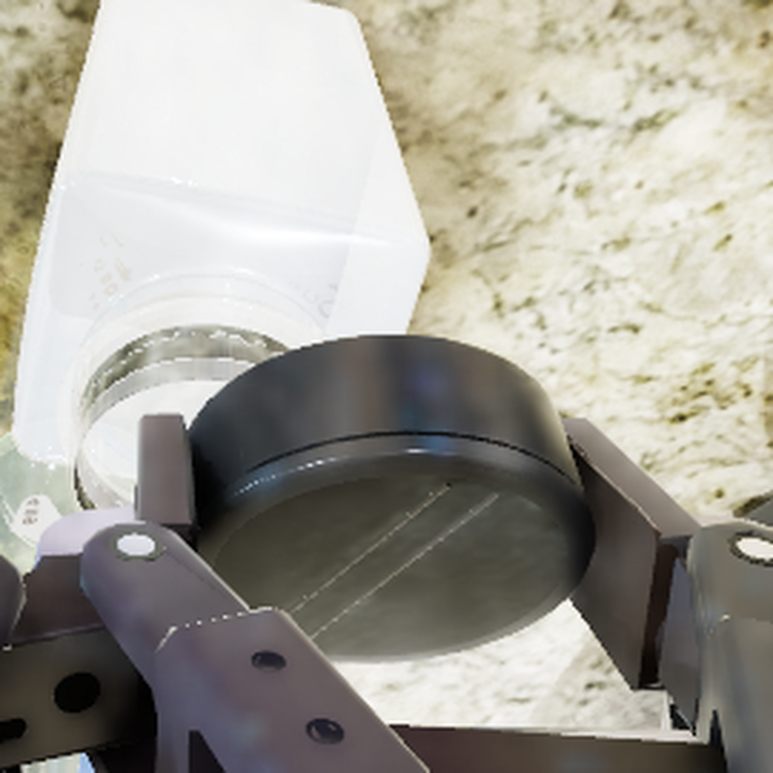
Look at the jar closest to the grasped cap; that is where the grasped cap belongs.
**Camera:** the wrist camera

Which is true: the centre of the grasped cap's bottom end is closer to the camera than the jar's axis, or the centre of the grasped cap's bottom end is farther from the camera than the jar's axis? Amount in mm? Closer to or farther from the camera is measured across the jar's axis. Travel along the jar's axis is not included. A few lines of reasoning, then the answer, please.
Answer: Leading end at (365, 455), jar at (205, 484)
Gap along the axis ≈ 16.6 mm
Pushed straight on, it lands at (353, 383)
Its miss has a component of 93.2 px closer to the camera
Scale that way ≈ 4.58 px/mm
Offset = 93.2 / 4.58 = 20.3 mm
Final answer: closer, 20.3 mm
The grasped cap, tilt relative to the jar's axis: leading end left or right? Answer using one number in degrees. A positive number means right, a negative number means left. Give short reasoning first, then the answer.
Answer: Leading end at (365, 455)
10 mm back along its center line: (376, 514)
If it were straight, that would be at (374, 504)
The difference has a component of 1.6 px right
At about 7.28 px/mm, that's 1.6 / 7.28 = 0.2 mm
Its rear end leans asin(0.2 / 10) = 1° that way, so its leading end points left
Final answer: -1
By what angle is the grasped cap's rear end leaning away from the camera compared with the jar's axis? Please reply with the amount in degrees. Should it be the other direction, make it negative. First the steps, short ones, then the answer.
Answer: If it were straight, the grasped cap would be seen about 43° from end-on
It's seen about 55° from end-on
Its rear end leans 55 - 43 = 12° farther from the camera, so its leading end points closer to the camera
Final answer: 12
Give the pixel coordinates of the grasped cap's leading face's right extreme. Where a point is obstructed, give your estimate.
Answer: (558, 442)
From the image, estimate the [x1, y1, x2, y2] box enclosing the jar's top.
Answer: [65, 373, 347, 581]
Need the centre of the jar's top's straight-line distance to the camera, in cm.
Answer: 19.3 cm
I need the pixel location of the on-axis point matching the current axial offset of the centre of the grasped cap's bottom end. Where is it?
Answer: (204, 558)
